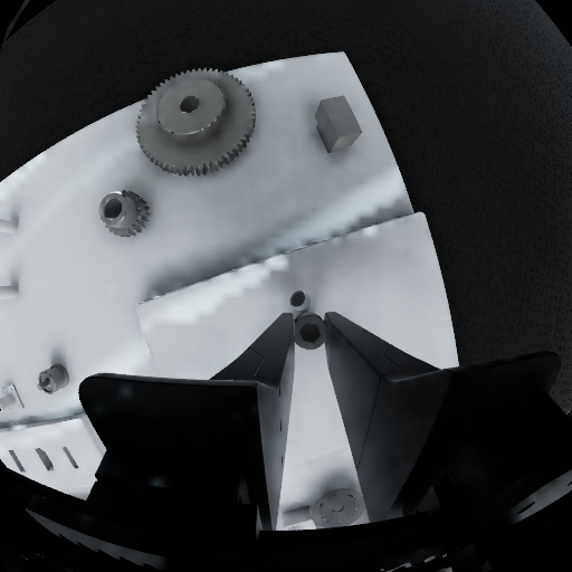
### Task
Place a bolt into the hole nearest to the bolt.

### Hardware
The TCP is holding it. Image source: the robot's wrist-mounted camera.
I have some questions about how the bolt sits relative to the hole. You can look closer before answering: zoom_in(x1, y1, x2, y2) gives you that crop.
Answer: zoom_in(260, 260, 380, 380)
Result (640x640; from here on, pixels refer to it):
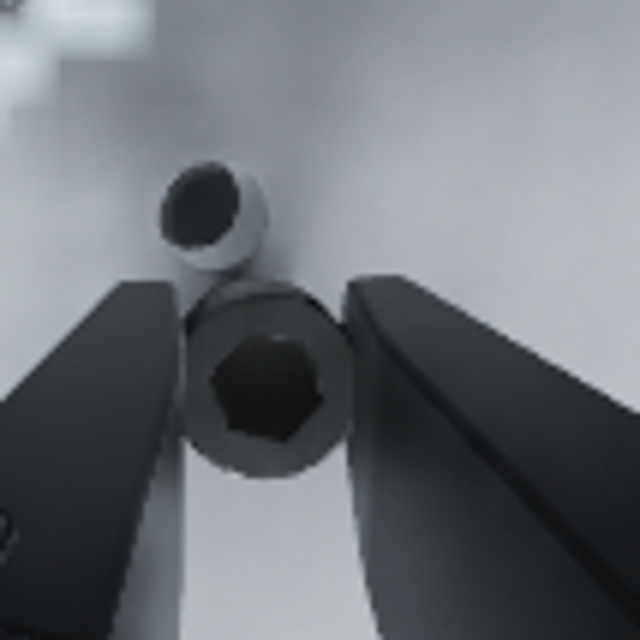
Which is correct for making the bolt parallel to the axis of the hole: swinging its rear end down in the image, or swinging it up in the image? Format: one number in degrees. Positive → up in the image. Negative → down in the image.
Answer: -1.5
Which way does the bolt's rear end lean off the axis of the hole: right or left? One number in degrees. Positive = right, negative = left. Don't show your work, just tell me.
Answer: -5.4
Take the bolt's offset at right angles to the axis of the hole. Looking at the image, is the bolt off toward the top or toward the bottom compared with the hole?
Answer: It's off toward the bottom of the image.
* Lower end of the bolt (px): [238, 326]
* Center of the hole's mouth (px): [213, 215]
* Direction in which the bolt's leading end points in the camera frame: [0.00, -0.02, 1.00]
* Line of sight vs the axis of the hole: 10.2°
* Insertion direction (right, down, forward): [-0.10, -0.05, 0.99]
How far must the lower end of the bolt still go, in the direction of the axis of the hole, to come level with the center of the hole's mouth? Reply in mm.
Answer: Unclear when looking along the axis: about 0 to 12 mm. A side view would help.
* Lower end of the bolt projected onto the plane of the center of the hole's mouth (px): [236, 325]
